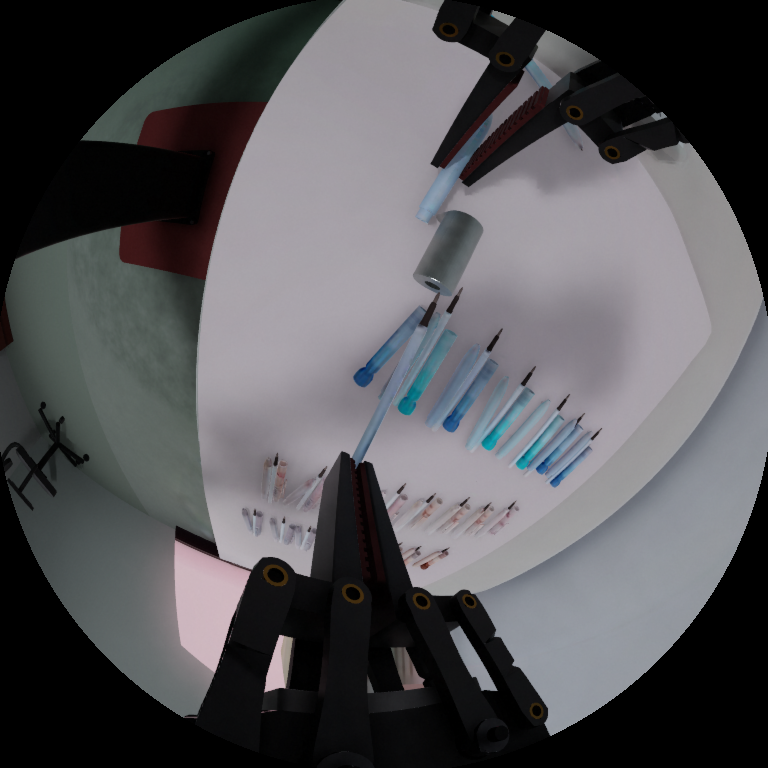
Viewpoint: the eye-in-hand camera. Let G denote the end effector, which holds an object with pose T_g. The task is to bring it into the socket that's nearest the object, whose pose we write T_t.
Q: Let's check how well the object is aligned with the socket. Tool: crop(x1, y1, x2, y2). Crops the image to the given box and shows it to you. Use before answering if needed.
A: crop(400, 240, 500, 340)
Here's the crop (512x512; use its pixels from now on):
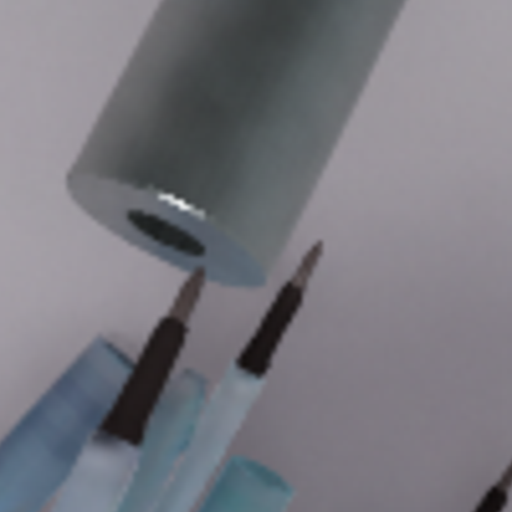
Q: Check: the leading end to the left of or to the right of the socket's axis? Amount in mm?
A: 5 mm right
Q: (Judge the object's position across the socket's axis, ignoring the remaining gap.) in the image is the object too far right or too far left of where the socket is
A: too far right
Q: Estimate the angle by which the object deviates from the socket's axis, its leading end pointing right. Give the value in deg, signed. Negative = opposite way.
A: -0.8
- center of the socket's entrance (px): (165, 233)
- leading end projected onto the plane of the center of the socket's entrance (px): (209, 252)
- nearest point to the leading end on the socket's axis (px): (158, 247)
